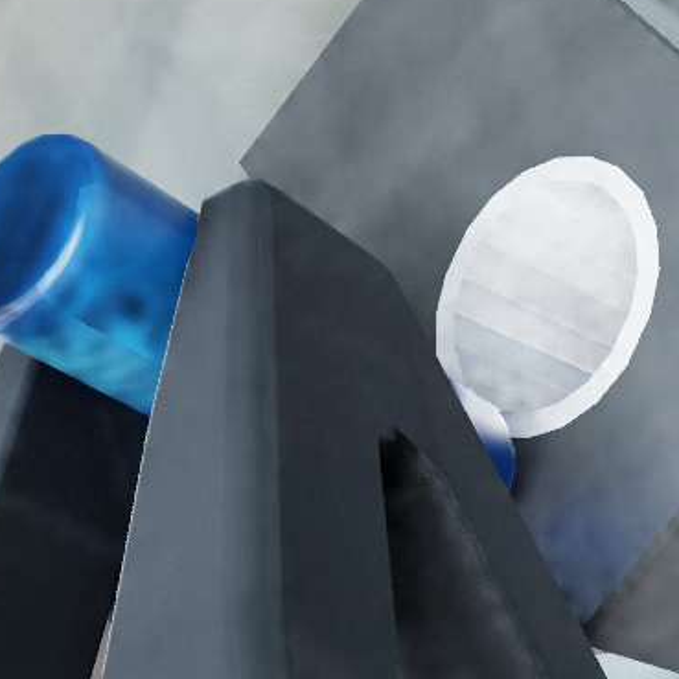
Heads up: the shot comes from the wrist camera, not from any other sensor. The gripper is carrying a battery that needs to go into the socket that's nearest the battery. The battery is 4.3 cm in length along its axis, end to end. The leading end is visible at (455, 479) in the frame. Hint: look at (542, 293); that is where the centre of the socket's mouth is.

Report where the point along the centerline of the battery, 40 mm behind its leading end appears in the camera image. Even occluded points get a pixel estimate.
(45, 251)
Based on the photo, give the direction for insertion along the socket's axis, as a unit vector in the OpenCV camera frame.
[0.68, 0.40, 0.62]
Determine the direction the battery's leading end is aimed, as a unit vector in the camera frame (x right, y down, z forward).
[0.55, 0.48, 0.68]
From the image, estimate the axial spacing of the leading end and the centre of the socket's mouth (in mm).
2.0 mm
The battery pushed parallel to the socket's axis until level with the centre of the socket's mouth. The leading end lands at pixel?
(475, 487)
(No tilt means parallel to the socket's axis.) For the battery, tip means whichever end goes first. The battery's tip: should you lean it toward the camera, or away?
toward
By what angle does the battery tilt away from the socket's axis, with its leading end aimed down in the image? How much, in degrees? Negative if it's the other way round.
+5.8
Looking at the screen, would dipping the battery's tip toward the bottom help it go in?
No
